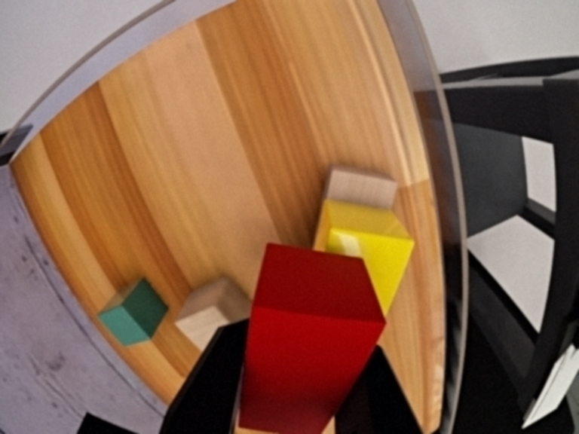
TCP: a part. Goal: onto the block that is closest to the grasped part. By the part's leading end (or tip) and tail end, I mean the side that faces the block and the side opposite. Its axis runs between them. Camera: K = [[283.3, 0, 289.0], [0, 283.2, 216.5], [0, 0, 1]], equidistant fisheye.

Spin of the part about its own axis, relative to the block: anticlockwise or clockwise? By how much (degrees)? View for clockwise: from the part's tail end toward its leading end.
Clockwise, 1 degree
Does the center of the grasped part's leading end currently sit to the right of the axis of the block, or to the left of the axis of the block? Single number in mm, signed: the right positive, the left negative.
-19.5
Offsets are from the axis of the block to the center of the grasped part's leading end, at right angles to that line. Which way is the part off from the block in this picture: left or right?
left
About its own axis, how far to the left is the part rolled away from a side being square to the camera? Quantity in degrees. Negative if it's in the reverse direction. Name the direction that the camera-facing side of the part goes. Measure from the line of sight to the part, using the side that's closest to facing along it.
-10
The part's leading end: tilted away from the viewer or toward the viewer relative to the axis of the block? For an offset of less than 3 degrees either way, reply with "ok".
ok
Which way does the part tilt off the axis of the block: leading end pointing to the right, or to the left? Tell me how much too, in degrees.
Left, 1 degree
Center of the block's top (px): (351, 309)
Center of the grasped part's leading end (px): (297, 324)
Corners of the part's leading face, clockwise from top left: (265, 241), (364, 258), (318, 377), (247, 367)
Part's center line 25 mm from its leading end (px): (296, 383)
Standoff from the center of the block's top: 7.9 mm
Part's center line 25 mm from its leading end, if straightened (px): (294, 382)
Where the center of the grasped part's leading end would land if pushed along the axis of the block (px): (297, 309)
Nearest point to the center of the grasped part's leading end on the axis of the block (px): (353, 323)
